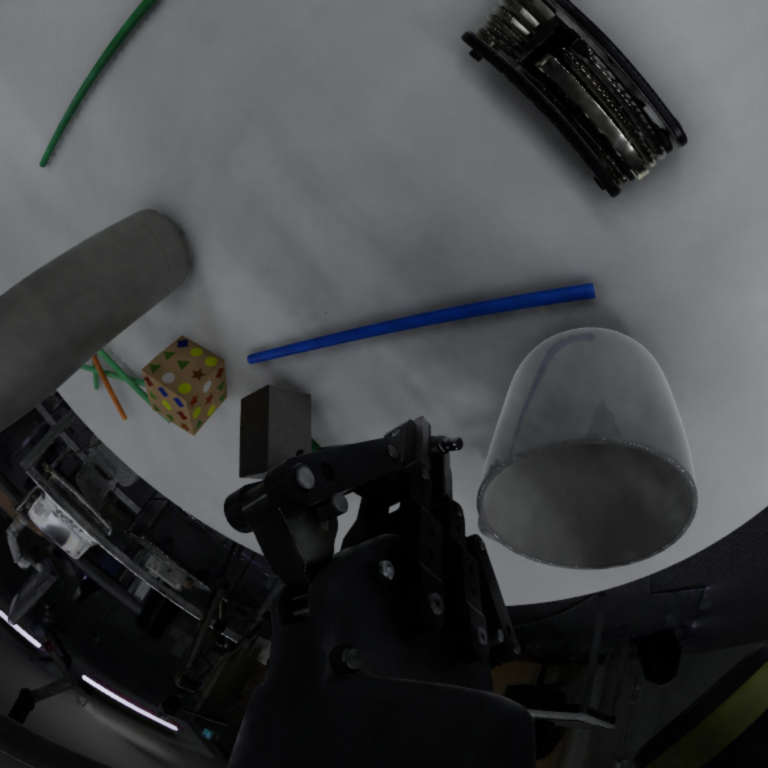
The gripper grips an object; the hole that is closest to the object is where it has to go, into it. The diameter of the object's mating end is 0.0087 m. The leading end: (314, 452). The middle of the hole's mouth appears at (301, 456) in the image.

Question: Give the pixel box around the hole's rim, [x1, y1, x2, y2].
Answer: [295, 449, 306, 462]
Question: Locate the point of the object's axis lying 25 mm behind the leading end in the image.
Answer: (331, 452)
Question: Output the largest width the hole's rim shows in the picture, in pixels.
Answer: 13
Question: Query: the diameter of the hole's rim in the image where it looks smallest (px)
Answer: 11
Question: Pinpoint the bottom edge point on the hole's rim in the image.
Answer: (303, 462)
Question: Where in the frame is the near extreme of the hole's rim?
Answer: (296, 457)
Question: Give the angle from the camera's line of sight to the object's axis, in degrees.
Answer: 26
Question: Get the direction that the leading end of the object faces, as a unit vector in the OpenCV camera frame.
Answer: [-0.59, 0.17, 0.79]
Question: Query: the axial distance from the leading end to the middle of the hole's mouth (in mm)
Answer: 18.3
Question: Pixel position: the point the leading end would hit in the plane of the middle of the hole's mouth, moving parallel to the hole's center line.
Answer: (299, 456)
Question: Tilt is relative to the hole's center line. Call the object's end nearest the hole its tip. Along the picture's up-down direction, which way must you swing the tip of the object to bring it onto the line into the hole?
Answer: Downward
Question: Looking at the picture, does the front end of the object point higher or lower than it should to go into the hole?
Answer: higher
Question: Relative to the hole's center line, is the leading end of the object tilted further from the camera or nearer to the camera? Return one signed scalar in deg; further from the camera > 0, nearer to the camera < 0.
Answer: 13
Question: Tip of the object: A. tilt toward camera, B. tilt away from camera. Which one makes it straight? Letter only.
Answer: A
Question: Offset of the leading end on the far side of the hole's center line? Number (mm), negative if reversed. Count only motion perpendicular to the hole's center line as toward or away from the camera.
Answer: -2.0
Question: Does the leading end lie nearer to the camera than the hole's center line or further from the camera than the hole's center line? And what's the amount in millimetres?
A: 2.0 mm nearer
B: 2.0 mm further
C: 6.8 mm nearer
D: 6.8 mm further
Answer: A
